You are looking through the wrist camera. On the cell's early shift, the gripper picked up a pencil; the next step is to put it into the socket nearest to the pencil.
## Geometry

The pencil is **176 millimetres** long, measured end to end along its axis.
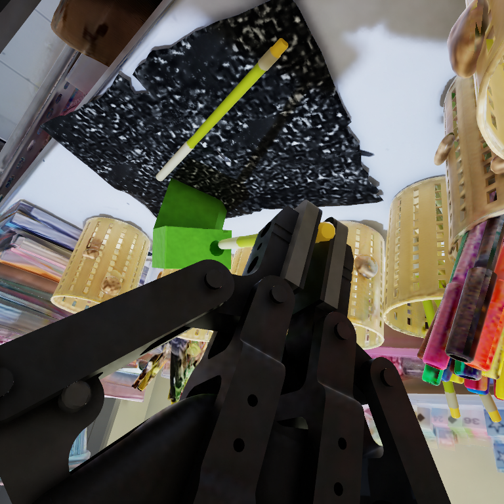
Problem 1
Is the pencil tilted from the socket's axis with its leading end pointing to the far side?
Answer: Yes

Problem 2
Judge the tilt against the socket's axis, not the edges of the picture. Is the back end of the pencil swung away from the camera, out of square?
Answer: No

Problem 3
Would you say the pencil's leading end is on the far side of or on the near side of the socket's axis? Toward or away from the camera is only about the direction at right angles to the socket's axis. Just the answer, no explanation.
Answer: Far side

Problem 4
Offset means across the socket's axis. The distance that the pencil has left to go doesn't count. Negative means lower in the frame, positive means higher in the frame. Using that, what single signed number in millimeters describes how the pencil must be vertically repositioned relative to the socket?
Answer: -2.6 mm

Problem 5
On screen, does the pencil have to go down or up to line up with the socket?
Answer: Down

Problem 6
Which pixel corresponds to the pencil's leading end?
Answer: (222,244)

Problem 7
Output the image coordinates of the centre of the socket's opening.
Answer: (217,248)

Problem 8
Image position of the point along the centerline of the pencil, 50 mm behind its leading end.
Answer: (237,242)

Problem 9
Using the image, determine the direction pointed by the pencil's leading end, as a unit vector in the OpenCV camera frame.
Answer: [-0.28, 0.01, 0.96]

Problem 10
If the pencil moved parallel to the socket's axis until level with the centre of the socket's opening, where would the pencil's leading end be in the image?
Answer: (219,244)

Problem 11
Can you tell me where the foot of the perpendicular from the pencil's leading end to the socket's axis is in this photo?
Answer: (219,248)

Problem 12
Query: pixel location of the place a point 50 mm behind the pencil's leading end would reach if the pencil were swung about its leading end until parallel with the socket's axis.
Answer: (253,242)

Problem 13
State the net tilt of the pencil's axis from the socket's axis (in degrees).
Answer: 13°
